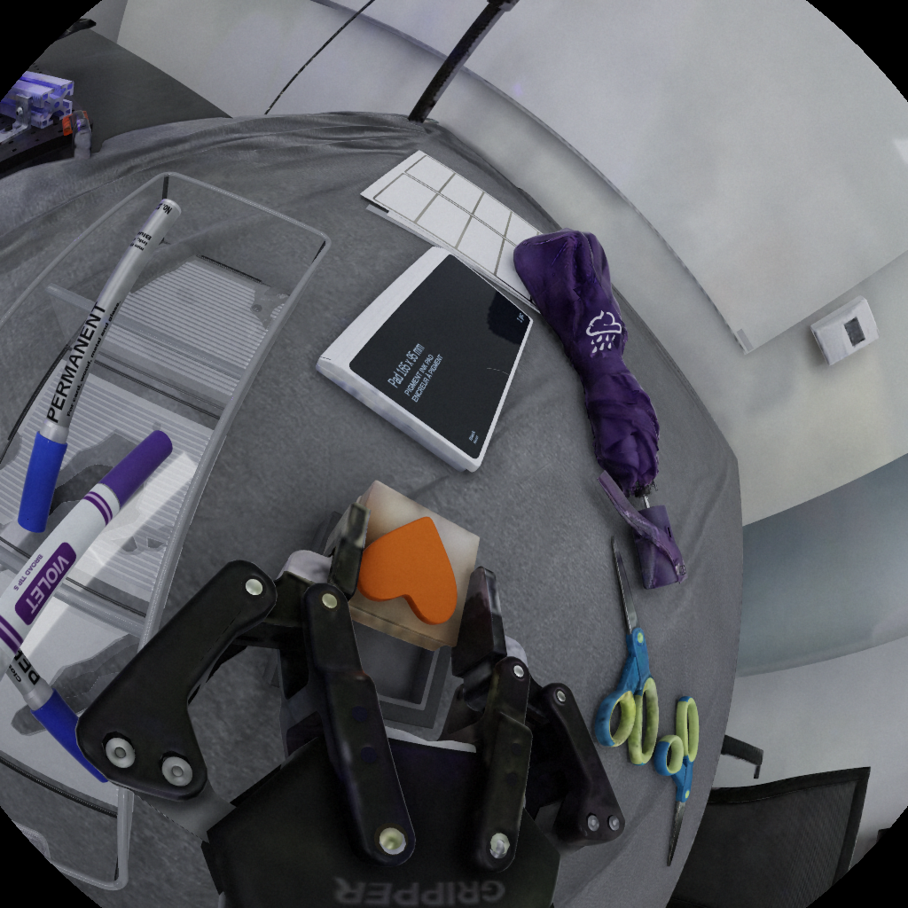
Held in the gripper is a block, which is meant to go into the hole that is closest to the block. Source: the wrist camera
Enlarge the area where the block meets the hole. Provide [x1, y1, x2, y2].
[140, 350, 580, 790]
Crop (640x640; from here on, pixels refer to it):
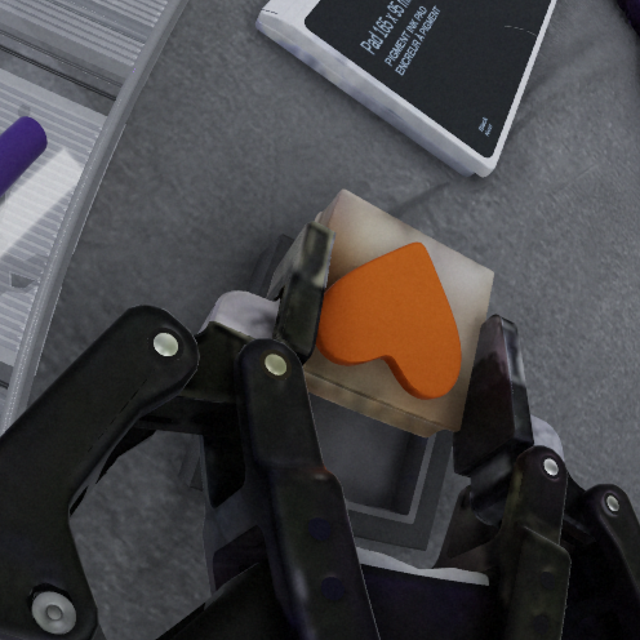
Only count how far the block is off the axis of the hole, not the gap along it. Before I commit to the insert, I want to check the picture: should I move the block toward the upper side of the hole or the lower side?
Move it toward the lower side in the picture.
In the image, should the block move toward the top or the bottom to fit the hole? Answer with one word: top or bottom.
bottom
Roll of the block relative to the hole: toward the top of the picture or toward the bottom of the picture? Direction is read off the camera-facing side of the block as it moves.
up
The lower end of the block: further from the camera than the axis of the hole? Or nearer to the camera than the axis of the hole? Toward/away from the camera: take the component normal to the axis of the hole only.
nearer
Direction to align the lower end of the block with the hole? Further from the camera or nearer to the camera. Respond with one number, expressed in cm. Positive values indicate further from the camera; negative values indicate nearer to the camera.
0.3
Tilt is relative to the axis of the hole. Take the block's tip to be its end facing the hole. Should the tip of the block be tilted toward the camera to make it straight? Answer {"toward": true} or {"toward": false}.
{"toward": false}
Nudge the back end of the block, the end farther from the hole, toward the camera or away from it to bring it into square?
Toward the camera
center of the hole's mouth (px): x=355, y=422
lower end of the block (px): x=368, y=327
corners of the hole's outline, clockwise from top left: x=303, y=318, x=444, y=374, x=408, y=516, x=252, y=471
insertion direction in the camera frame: [-0.54, 0.38, 0.75]
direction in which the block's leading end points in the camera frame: [-0.56, 0.47, 0.68]
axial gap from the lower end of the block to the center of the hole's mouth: 2.6 cm
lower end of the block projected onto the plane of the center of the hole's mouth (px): x=334, y=337
